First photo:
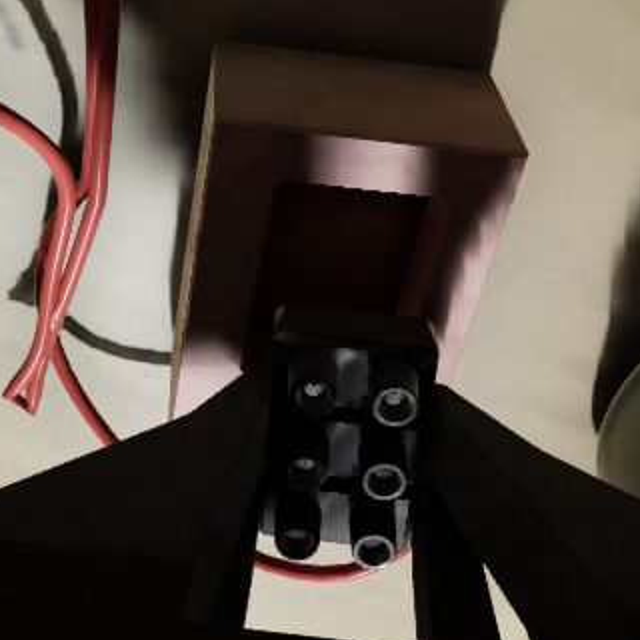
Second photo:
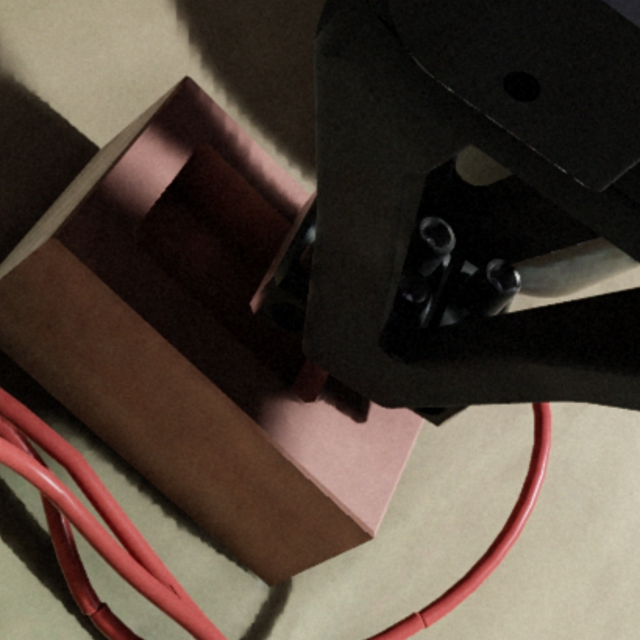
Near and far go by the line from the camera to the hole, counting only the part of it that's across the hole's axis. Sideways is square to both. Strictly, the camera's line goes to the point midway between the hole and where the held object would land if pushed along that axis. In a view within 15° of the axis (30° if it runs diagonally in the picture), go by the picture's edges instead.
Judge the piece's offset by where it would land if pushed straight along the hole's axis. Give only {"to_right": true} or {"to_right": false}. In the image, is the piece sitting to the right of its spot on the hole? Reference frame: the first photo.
{"to_right": false}
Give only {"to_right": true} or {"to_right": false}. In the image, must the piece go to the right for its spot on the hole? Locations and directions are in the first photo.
{"to_right": true}
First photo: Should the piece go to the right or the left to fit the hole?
It should go to the right.
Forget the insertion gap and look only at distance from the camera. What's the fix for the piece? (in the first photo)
Move it toward the camera.
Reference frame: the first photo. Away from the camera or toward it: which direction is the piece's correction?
Toward the camera.
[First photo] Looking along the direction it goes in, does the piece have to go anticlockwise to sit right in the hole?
No
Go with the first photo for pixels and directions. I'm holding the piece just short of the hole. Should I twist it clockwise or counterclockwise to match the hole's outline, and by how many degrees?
Clockwise, 4 degrees.
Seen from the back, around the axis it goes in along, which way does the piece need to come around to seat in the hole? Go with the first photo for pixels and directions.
Clockwise
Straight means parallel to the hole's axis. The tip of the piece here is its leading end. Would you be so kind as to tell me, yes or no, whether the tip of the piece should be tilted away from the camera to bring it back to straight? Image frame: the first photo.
No
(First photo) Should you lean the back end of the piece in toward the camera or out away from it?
away
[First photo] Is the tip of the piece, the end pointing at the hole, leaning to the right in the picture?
Yes
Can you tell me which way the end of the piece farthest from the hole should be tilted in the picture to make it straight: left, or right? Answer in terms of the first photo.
Right
